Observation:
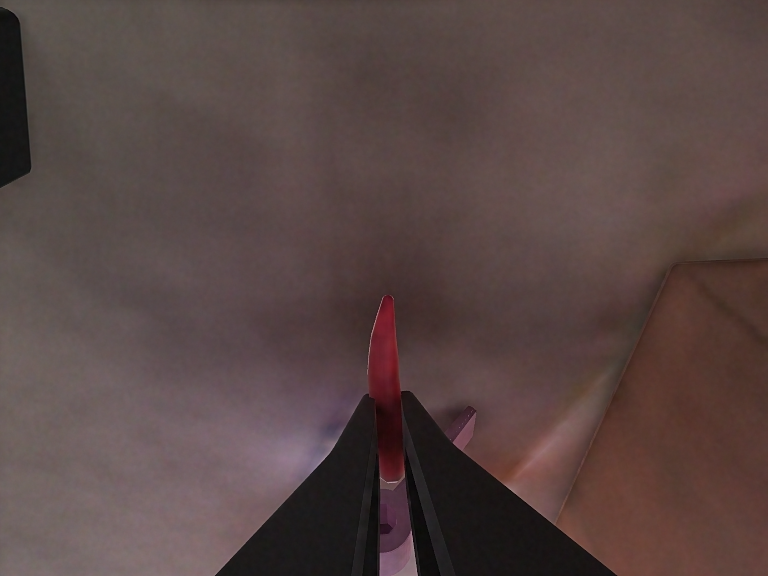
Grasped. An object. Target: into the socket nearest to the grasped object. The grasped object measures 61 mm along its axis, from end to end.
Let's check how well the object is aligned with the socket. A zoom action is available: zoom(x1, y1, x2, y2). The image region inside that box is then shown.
zoom(260, 316, 520, 576)
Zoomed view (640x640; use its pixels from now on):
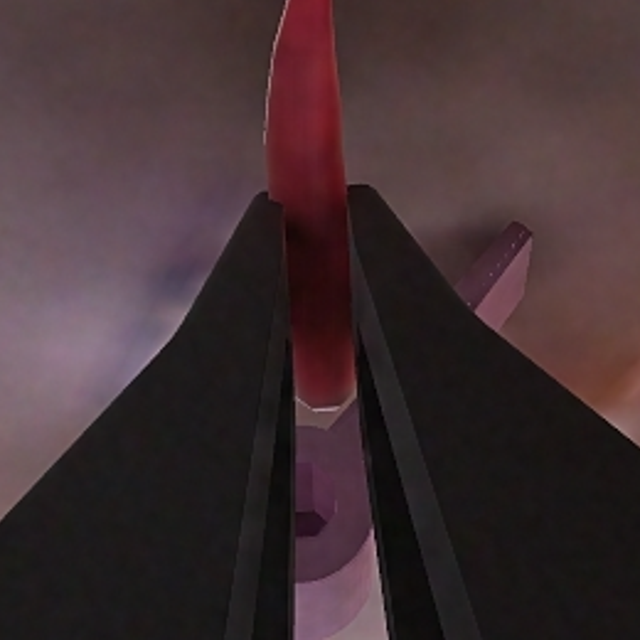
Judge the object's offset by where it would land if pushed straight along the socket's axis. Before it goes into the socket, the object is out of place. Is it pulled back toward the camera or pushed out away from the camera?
Pulled back
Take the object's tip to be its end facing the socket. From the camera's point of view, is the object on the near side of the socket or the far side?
The near side.
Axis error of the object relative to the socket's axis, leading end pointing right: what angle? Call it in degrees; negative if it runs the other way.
1
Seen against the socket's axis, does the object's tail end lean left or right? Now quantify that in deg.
1° left
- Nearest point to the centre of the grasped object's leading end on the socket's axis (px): [290, 377]
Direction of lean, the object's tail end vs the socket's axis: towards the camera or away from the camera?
Away
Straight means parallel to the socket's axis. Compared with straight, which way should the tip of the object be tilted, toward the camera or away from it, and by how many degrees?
Away from the camera, 12°
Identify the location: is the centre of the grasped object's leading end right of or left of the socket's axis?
Right
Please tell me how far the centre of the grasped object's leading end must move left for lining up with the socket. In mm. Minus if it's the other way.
4.1
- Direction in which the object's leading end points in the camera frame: [0.05, 0.91, 0.40]
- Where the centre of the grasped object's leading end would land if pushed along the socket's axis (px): [329, 520]
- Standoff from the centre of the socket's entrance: 31.1 mm
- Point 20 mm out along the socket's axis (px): [294, 424]
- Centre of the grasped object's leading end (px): [325, 399]
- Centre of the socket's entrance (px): [299, 499]
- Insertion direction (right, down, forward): [0.03, 0.82, 0.58]
